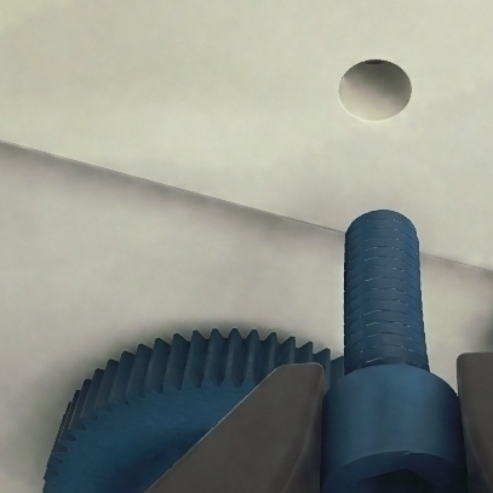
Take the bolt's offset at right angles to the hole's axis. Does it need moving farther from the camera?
No.

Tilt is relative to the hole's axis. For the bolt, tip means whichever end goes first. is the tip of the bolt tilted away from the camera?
no

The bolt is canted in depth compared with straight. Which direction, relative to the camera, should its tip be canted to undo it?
Away from the camera

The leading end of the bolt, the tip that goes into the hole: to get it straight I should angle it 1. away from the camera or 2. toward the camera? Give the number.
1
